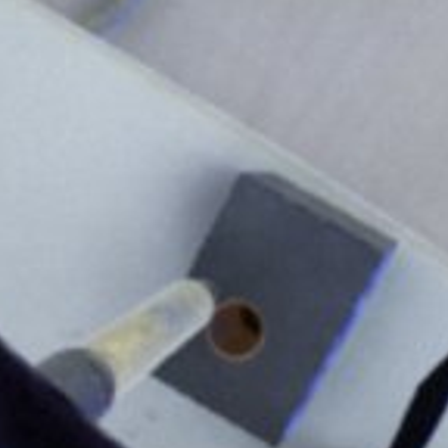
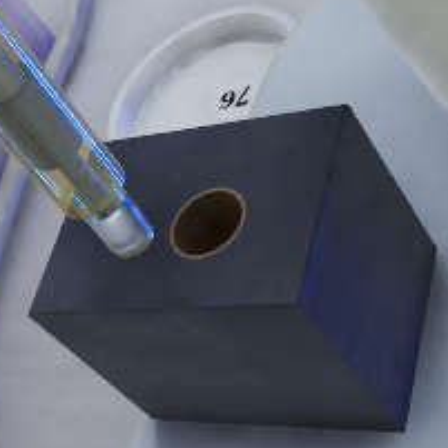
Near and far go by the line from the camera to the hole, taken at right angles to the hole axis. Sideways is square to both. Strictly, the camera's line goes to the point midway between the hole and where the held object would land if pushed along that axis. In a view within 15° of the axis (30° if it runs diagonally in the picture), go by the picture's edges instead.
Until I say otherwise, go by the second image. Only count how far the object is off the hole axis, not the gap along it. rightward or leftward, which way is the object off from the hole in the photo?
leftward
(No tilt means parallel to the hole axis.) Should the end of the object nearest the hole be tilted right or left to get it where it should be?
right
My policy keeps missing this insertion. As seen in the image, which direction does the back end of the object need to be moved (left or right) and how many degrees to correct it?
Left, 3 degrees
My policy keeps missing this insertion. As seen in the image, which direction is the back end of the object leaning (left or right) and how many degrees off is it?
Right, 3 degrees
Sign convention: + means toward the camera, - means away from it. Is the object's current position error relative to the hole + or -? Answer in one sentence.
The error is +.
